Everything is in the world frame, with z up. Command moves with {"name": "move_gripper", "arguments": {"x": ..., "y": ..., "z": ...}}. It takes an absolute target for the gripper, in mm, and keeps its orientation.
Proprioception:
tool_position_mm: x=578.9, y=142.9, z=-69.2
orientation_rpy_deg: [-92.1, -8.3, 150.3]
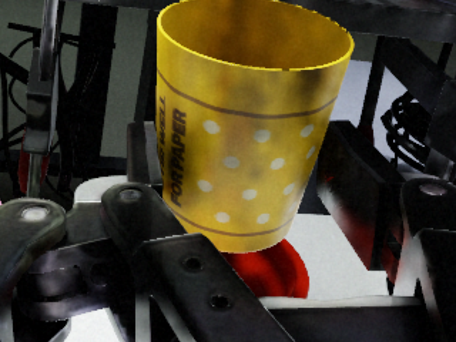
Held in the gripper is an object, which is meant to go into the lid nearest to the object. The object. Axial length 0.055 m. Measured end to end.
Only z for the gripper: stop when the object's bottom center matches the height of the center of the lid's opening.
{"name": "move_gripper", "arguments": {"x": 578.9, "y": 142.9, "z": -79.1}}
